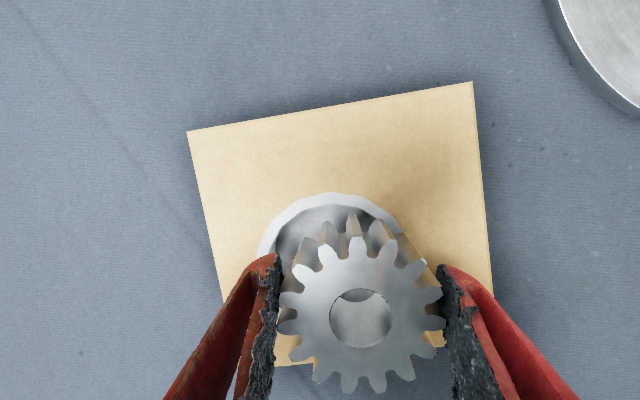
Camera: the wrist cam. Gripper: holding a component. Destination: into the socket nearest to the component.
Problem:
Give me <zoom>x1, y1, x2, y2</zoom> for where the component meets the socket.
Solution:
<zoom>200, 70, 530, 400</zoom>
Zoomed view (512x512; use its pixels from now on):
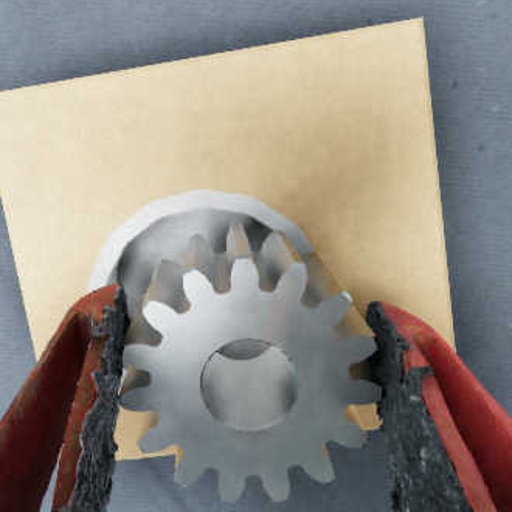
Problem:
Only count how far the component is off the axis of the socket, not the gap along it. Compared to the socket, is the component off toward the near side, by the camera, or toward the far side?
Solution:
Toward the far side, 2.4 mm.
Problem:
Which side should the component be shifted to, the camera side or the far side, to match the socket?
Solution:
The camera side, 2.4 mm.
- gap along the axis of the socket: 0.0024 m
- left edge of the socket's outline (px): (103, 317)
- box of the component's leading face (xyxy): [139, 224, 345, 420]
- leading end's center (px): (240, 325)
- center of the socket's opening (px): (207, 311)
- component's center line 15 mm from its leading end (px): (245, 357)
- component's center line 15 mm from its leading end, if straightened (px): (245, 357)
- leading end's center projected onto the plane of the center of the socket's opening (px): (240, 320)
